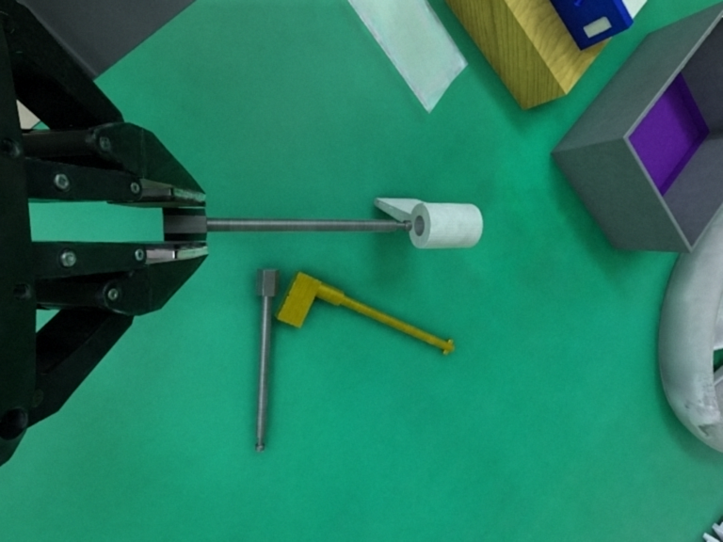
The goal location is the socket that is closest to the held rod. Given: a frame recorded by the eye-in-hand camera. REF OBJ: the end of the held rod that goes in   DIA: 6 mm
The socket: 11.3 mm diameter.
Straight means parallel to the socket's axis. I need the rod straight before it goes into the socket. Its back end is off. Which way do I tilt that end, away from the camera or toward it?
Away from the camera.
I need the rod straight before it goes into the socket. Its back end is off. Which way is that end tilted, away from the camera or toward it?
Toward the camera.
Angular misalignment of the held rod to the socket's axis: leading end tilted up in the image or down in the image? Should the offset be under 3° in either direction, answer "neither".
neither
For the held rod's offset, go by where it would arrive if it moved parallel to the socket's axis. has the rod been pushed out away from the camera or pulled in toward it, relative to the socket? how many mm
pulled in toward the camera, 1.7 mm
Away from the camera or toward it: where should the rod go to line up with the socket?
Away from it
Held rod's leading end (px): [410, 225]
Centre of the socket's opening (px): [419, 225]
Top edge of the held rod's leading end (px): [410, 220]
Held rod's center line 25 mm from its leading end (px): [368, 225]
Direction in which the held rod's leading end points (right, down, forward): [0.89, -0.05, 0.45]
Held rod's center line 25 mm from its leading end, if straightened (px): [366, 225]
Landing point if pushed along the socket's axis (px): [420, 225]
